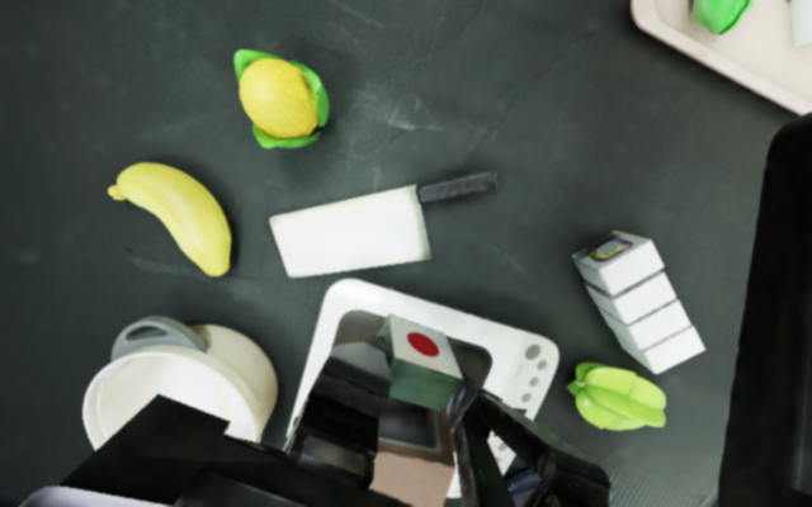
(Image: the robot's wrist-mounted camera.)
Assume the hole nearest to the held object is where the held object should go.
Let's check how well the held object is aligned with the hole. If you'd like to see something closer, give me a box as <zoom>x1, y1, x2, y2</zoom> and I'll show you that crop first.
<zoom>300, 307, 500, 507</zoom>
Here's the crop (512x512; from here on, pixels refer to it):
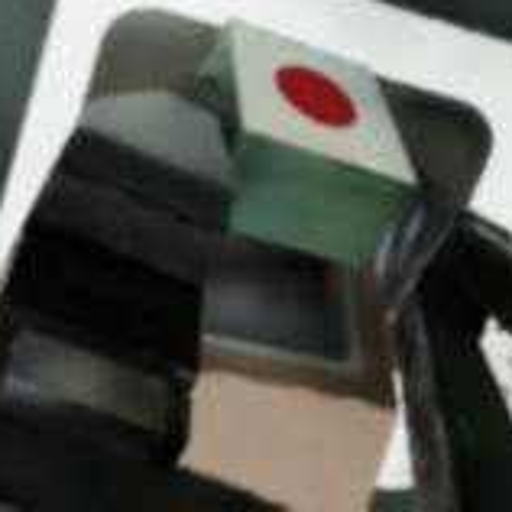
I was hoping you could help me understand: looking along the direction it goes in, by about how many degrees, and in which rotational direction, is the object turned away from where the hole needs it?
9.4° counterclockwise
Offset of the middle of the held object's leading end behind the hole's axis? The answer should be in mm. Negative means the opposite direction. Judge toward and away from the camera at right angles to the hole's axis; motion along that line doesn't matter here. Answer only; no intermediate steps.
-9
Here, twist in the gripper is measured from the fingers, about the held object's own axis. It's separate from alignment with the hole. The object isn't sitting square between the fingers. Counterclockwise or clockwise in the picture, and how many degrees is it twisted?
Counterclockwise, 9.1°
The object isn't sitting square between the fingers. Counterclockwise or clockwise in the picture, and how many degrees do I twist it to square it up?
Clockwise, 9.1°
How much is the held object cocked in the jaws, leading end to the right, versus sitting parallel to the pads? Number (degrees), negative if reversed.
0.1
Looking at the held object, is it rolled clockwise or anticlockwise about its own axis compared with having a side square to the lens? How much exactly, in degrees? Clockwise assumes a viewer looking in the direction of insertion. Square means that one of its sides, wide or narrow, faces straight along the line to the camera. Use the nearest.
26.9° anticlockwise
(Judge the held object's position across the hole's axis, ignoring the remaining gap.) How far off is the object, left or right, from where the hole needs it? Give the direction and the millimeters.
5 mm left
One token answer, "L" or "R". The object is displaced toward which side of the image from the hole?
L
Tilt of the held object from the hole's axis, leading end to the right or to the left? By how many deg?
12.9° left
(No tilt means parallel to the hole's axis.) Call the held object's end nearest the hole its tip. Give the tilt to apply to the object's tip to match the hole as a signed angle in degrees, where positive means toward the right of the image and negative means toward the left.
+12.9°
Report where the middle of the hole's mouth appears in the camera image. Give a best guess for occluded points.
[262, 275]
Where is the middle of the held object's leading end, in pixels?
[268, 176]
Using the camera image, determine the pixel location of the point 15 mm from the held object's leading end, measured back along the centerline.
[301, 121]
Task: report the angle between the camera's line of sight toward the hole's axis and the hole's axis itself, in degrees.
50.4
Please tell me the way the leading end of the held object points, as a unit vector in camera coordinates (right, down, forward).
[-0.44, 0.86, 0.26]
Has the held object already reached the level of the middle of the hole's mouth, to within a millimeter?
No
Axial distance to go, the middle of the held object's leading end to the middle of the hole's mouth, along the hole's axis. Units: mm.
31 mm
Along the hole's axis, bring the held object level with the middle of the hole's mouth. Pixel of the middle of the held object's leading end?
[235, 297]
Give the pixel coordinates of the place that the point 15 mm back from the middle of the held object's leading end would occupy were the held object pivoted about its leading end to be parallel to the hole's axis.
[285, 114]
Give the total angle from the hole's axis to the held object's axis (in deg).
12.9
